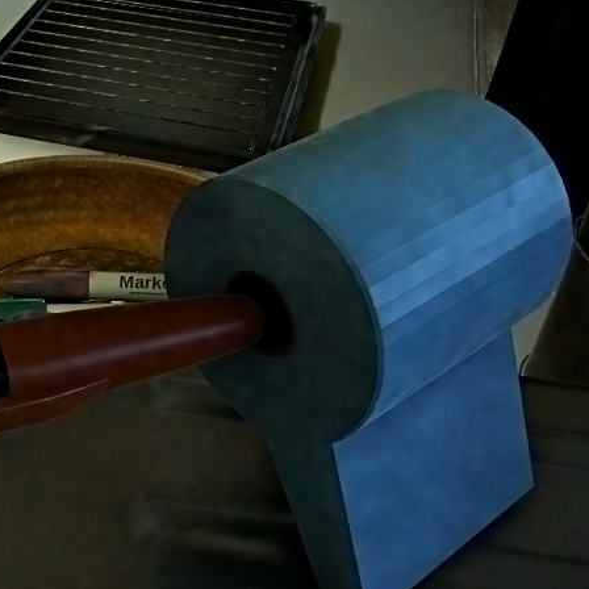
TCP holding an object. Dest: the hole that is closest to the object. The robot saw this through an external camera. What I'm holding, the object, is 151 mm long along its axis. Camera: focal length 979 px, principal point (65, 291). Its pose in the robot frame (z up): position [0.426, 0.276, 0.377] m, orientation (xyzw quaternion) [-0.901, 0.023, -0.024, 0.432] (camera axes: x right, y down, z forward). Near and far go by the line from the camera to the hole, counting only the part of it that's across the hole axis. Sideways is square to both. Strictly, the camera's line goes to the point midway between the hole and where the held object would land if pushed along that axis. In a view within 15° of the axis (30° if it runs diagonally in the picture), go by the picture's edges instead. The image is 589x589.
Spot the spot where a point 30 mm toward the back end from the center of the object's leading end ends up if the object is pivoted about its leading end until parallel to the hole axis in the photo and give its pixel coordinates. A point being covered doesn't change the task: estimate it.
(68, 417)
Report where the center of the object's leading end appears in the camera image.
(249, 318)
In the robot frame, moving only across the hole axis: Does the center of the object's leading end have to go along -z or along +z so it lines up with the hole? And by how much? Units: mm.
-z, 1.5 mm
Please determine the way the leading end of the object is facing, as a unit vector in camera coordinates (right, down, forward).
[0.89, -0.15, 0.44]
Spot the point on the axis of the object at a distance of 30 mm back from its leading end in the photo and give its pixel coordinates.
(44, 360)
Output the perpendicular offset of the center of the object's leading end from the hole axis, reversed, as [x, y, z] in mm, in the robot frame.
[-0.5, 0.7, -1.5]
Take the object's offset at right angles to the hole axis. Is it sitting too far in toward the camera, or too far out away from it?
Too far in toward the camera
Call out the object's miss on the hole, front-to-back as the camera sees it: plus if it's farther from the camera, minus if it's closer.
-1.7 mm
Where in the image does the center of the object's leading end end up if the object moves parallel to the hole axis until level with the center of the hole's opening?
(265, 309)
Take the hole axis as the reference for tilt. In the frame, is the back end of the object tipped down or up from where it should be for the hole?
up
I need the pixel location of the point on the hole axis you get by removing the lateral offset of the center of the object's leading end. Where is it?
(243, 324)
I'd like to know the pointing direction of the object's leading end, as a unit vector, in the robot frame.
[0.91, 0.38, -0.13]
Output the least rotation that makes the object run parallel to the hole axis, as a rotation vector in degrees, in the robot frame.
[4, -6, 11]
